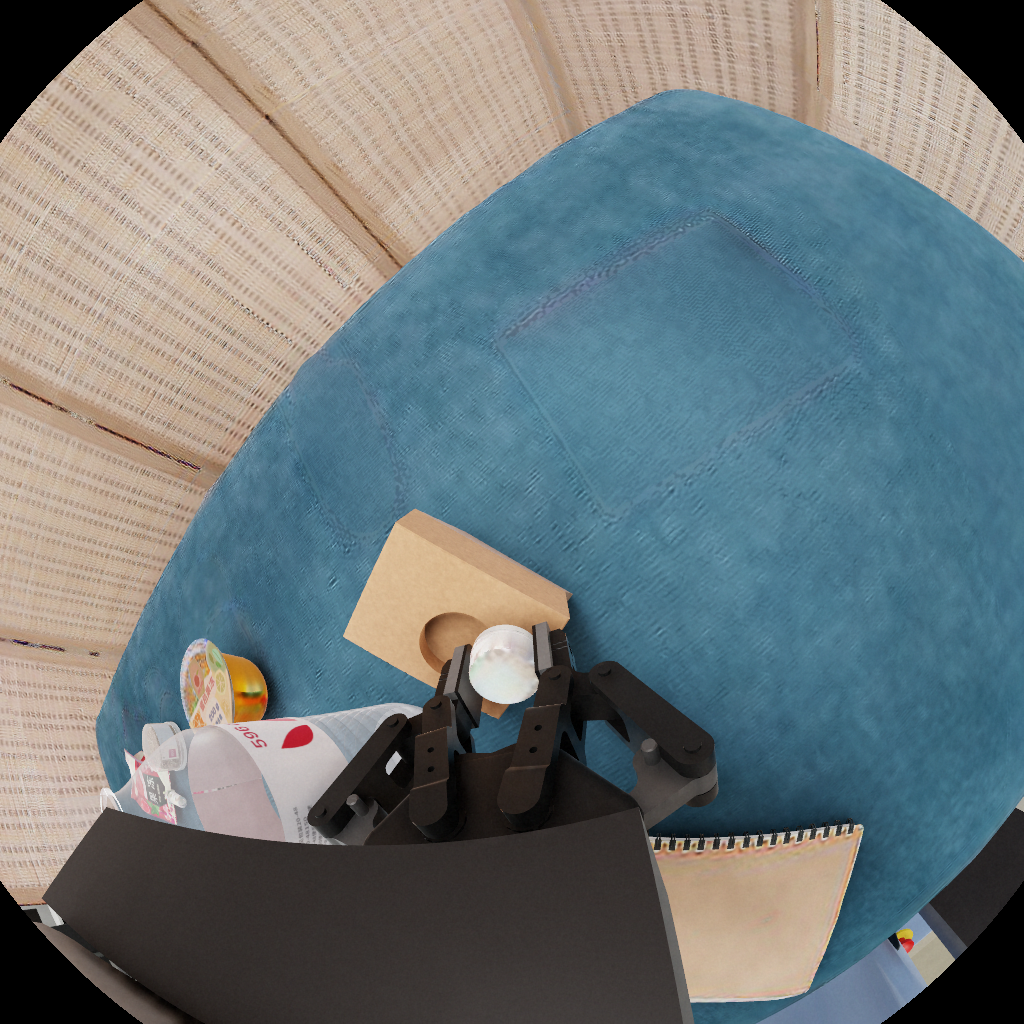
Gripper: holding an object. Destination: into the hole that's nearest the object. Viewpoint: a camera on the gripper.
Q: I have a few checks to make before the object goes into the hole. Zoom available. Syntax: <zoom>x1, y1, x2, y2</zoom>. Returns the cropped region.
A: <zoom>390, 460, 720, 790</zoom>
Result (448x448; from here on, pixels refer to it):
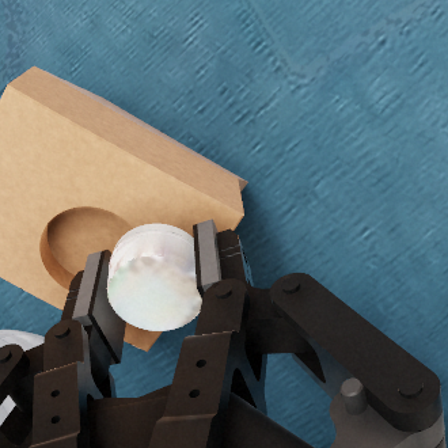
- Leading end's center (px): (158, 262)
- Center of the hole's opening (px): (91, 254)
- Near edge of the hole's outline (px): (101, 207)
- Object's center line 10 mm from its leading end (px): (157, 278)
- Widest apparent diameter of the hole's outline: 107 px
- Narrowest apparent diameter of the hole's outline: 89 px
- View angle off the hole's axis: 31°
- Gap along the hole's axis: 9 mm
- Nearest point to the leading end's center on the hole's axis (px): (87, 266)
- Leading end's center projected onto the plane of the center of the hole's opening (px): (159, 250)
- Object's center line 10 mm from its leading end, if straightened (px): (156, 277)
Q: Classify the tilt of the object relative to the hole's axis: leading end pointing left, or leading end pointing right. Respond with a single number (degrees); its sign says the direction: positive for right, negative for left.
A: -2
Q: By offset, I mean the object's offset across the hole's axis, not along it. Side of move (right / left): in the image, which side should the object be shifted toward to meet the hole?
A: Left
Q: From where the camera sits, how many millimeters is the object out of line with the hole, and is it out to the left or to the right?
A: 23 mm, to the right
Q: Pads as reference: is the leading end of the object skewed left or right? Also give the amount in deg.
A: Left, 1°
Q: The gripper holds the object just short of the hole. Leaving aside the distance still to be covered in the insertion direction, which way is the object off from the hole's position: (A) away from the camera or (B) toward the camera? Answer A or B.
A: B
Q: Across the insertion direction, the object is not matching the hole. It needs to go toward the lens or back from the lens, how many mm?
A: Back from the lens, 8 mm.
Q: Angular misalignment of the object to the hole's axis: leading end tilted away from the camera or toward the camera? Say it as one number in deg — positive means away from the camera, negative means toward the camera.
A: -2
